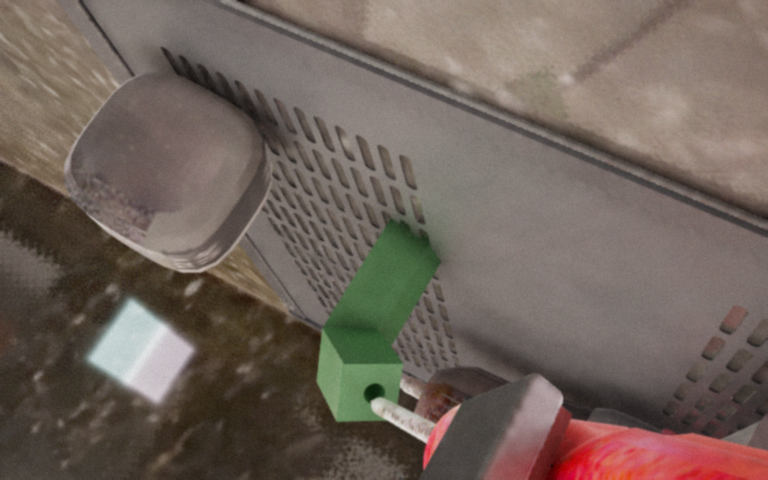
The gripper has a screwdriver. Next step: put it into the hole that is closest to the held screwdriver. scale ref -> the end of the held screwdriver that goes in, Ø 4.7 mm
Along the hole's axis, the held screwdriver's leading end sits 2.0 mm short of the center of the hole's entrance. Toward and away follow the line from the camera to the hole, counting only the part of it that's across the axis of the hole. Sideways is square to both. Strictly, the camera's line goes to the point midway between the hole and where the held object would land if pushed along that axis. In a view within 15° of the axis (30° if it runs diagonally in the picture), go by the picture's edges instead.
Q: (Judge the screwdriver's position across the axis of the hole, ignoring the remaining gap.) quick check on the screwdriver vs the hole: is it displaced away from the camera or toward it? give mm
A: away from the camera, 1 mm
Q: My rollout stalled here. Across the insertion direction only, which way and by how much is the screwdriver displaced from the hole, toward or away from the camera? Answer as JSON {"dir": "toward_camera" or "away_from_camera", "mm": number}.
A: {"dir": "away_from_camera", "mm": 1}
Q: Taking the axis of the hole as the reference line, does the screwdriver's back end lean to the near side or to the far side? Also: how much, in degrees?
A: Near side, 18 degrees
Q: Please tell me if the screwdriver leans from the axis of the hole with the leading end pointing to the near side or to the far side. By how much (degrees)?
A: Far side, 18 degrees
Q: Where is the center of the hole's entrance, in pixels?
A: (374, 393)
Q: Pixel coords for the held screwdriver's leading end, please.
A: (372, 401)
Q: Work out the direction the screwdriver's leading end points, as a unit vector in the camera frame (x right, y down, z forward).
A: [-0.24, 0.06, 0.97]
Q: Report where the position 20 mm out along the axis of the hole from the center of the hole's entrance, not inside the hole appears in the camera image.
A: (394, 425)
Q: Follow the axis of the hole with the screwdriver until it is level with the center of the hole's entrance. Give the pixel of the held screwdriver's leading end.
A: (370, 398)
